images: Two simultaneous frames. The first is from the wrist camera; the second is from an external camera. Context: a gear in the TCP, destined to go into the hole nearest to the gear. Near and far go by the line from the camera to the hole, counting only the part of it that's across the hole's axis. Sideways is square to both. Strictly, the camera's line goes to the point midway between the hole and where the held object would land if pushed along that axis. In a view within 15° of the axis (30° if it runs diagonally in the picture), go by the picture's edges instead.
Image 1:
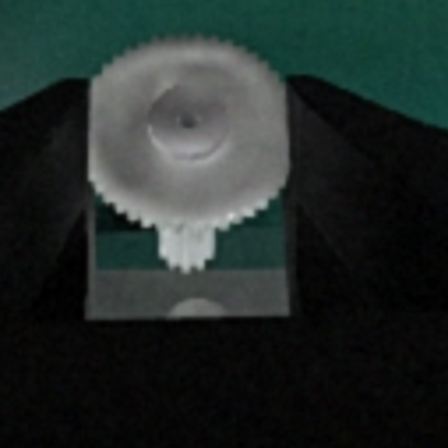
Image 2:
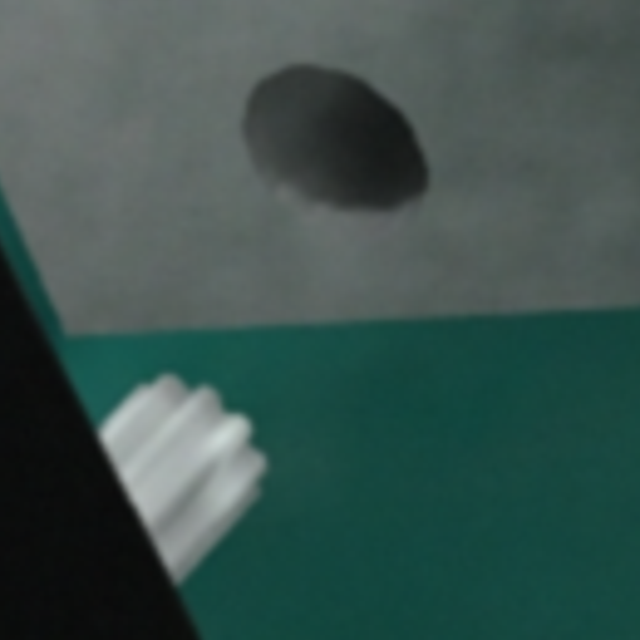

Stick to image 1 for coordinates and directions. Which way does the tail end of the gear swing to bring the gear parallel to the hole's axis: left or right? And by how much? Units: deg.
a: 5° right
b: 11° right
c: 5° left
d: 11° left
c
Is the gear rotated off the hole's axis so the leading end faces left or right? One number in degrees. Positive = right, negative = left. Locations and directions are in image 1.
-5
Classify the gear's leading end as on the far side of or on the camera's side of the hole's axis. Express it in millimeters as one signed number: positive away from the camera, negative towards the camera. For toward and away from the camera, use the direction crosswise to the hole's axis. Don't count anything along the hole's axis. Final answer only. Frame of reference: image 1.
3.6
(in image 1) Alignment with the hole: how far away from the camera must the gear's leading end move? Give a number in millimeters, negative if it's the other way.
-3.6
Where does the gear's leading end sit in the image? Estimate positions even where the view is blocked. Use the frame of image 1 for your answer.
(186, 248)
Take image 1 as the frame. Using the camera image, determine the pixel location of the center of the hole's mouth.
(197, 330)
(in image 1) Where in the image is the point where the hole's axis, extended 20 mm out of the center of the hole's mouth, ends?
(183, 256)
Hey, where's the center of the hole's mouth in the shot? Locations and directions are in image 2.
(334, 153)
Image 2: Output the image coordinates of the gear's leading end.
(198, 441)
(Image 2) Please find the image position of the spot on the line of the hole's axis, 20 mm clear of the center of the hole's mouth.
(83, 448)
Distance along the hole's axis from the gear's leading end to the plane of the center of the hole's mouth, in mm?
14.4 mm
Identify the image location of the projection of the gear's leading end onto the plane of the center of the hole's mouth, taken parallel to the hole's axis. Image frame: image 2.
(371, 230)
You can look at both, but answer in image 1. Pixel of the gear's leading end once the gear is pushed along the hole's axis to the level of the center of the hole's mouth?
(196, 301)
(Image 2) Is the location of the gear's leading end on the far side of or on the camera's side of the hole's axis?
far side
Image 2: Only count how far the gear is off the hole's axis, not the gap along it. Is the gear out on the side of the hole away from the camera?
Yes
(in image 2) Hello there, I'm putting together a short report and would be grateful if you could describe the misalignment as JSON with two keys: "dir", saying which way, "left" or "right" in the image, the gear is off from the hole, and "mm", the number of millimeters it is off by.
{"dir": "right", "mm": 3.1}
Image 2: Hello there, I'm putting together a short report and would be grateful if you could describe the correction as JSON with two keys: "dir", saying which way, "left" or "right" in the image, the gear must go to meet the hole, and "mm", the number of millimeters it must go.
{"dir": "left", "mm": 3.1}
